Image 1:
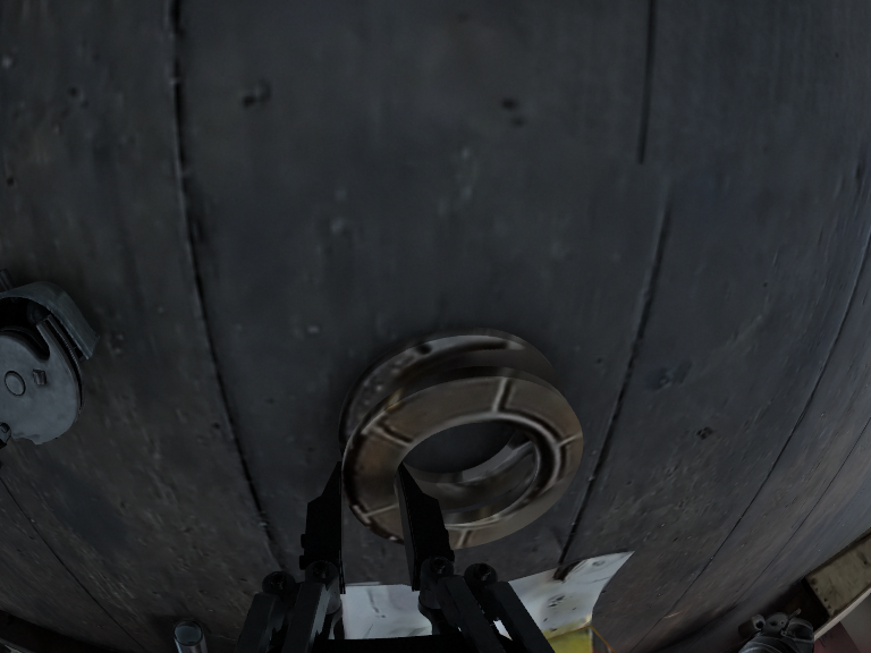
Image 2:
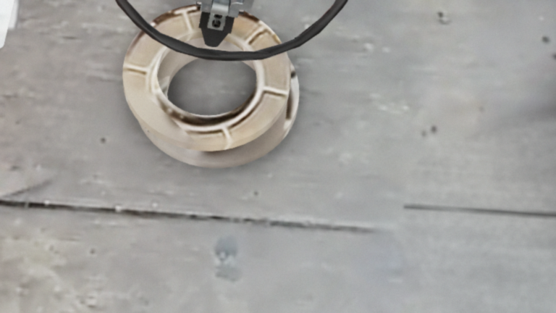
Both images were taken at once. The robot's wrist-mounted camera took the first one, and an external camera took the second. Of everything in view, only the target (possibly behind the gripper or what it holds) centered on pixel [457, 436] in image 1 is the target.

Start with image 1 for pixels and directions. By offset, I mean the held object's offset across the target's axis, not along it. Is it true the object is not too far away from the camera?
No

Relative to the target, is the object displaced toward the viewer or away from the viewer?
Away from the viewer

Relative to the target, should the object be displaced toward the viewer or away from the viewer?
Toward the viewer
